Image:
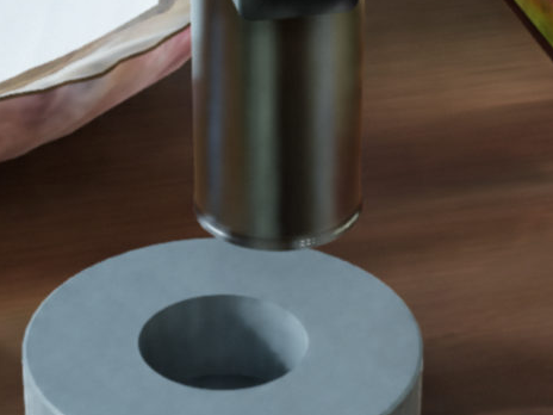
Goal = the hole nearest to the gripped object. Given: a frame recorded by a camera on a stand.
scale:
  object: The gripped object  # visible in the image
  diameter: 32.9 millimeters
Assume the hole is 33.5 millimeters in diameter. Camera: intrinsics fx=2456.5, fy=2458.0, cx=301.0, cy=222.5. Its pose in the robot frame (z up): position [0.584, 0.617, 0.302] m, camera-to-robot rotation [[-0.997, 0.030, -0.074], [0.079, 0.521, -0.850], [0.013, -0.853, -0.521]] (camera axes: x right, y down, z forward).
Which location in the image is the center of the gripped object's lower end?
(277, 204)
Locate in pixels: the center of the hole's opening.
(223, 341)
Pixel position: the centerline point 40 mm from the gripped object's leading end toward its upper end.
(277, 22)
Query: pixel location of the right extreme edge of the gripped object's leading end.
(362, 204)
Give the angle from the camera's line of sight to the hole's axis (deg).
56 deg
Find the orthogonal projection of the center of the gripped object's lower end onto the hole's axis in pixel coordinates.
(222, 219)
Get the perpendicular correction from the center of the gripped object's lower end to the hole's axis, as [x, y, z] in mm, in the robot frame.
[10.9, 4.7, 0.0]
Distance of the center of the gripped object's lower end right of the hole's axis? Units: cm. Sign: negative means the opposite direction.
1.06
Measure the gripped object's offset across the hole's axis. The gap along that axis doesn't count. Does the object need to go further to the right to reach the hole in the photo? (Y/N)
N
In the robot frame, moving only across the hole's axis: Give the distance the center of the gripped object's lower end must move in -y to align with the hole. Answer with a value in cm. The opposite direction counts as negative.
-0.47
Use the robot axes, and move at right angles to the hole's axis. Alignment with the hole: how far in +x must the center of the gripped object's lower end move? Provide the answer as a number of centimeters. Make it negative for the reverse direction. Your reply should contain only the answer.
1.09
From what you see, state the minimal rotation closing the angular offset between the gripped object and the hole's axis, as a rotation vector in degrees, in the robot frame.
[2, -1, 0]
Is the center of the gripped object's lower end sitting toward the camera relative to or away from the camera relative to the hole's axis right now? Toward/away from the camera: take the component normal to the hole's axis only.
Away
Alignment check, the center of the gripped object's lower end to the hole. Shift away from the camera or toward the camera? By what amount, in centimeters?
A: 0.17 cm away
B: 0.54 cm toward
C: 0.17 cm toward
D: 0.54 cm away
B
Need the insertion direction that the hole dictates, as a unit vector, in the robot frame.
[0.00, 0.00, -1.00]
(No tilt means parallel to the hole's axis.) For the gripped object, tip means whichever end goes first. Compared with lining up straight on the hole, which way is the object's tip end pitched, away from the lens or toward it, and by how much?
Away from the lens, 2°
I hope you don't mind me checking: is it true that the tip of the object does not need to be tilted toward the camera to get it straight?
No
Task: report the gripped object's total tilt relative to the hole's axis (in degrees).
2 deg
